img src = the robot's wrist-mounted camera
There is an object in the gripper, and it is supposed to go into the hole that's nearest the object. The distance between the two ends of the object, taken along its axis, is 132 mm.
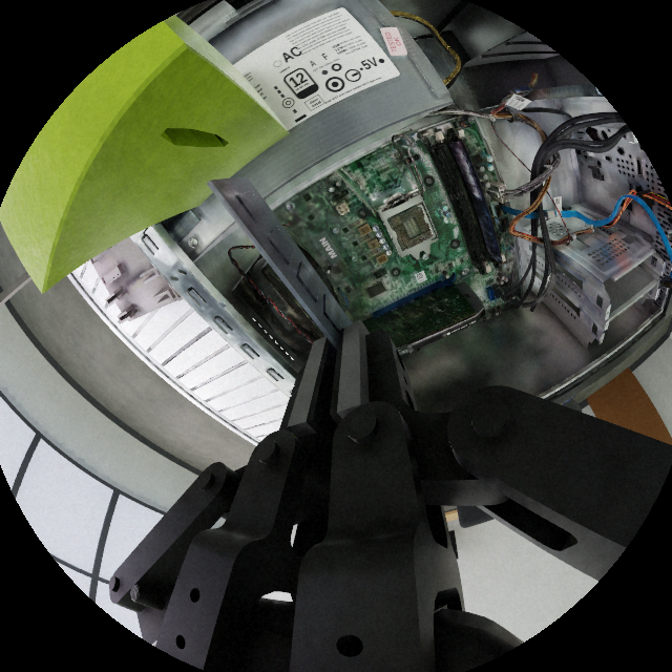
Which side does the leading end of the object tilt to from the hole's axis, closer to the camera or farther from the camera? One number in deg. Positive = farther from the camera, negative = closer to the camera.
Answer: 0

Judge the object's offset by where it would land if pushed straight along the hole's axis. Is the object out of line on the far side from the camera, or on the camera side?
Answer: On the far side from the camera, 17 mm.

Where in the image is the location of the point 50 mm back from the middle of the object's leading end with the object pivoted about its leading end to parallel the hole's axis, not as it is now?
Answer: (328, 308)

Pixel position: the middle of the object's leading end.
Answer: (230, 179)

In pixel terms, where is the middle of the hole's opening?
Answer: (201, 139)

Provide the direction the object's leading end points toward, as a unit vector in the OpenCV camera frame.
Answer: [-0.51, -0.67, -0.54]

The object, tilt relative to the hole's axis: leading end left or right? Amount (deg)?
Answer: Right, 1 degree

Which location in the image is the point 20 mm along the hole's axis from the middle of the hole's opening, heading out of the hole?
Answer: (253, 206)

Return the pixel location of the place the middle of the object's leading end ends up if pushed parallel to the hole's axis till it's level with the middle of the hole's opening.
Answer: (213, 157)
